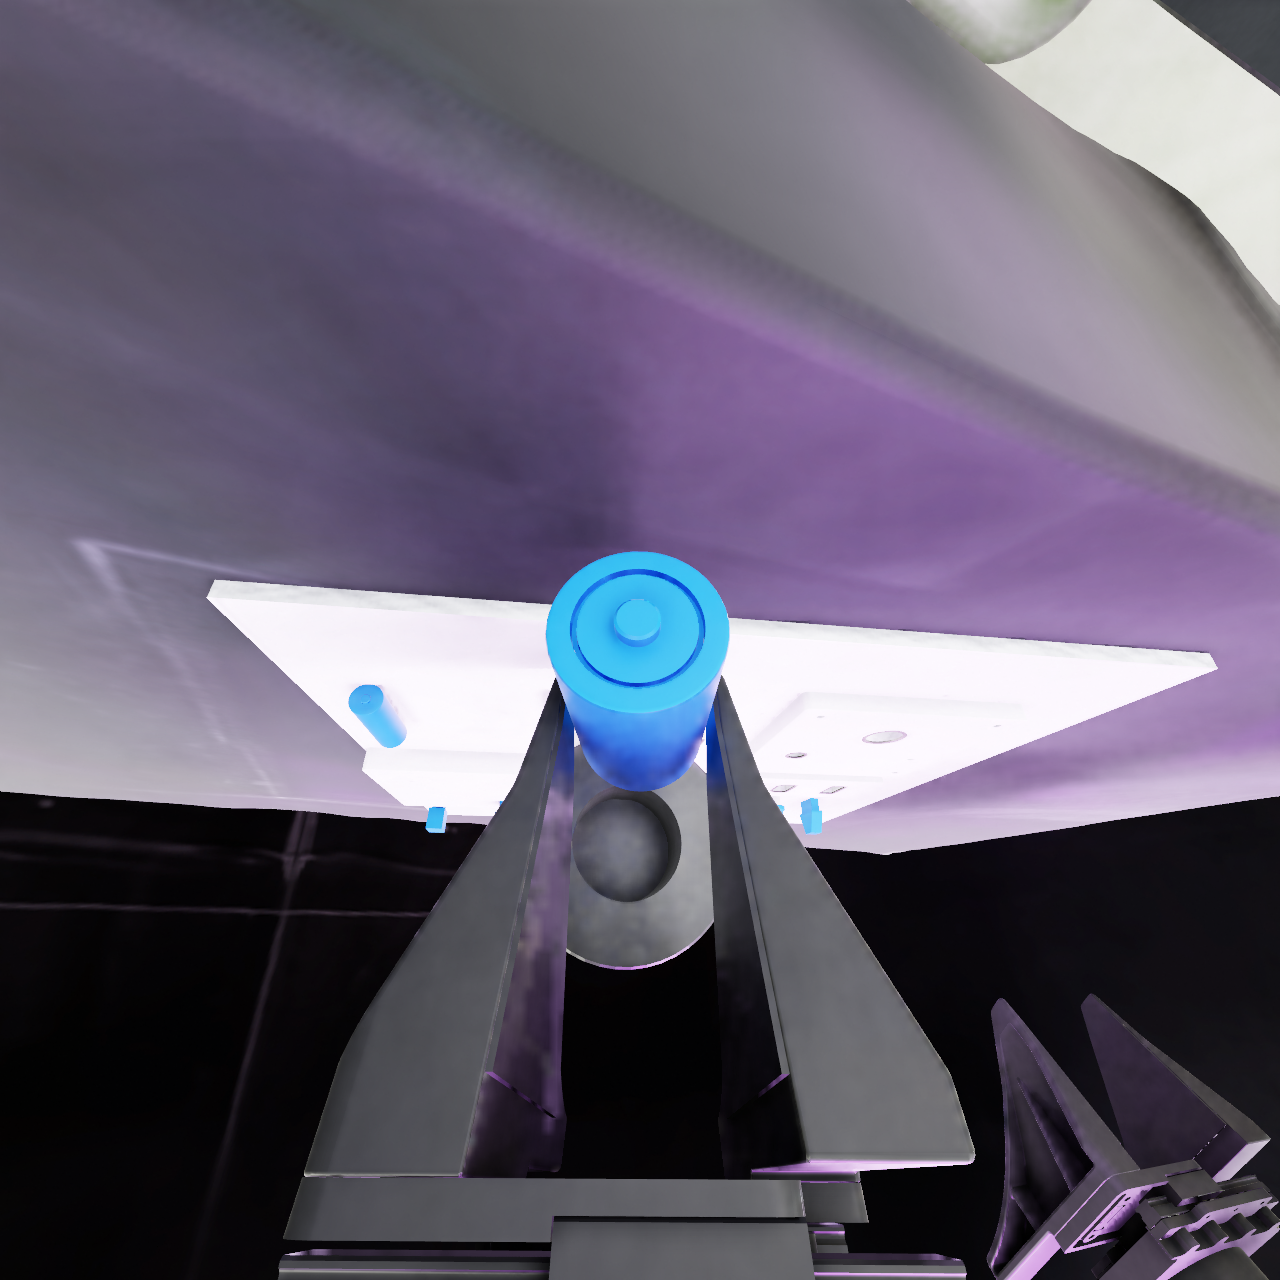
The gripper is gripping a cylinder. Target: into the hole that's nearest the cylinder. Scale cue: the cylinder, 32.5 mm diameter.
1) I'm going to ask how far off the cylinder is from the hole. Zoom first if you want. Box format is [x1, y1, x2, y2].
[360, 440, 870, 950]
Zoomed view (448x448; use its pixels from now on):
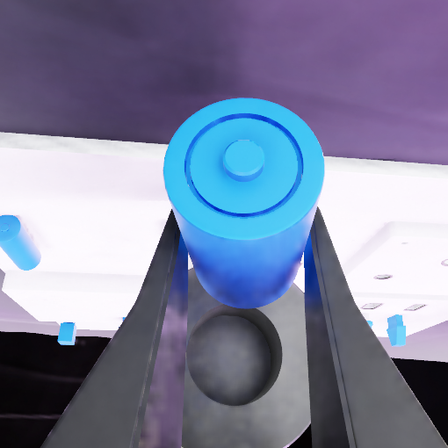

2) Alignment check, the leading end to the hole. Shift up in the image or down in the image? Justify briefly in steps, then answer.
Leading end at (246,255), hole at (235,351)
Gap along the axis ≈ 36.5 mm
Pushed straight in, it lands at (232,286)
Its miss has a component of 65.2 px up in the image
Scale that way ≈ 2.82 px/mm
Offset = 65.2 / 2.82 = 23.1 mm
Final answer: down

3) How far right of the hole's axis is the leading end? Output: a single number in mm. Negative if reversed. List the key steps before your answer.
Leading end at (246,255), hole at (235,351)
Gap along the axis ≈ 36.5 mm
Pushed straight in, it lands at (232,286)
Its miss has a component of 3.0 px left
Scale that way ≈ 2.74 px/mm
Offset = 3.0 / 2.74 = 1.1 mm
Final answer: -1.1

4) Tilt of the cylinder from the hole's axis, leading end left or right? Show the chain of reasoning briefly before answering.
Leading end at (246,255)
50 mm back along its center line: (244,180)
If it were straight, that would be at (279,181)
The difference has a component of 34.7 px left
At about 4.6 px/mm, that's 34.7 / 4.6 = 7.5 mm
Its back end leans asin(7.5 / 50) = 9° that way, so its leading end points right
Final answer: right
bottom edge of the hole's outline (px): (234,405)
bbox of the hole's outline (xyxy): [186, 303, 282, 405]
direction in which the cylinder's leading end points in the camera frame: [0.01, 0.47, 0.88]
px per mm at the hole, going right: 2.8
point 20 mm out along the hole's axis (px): (242,342)
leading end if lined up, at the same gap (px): (250,333)
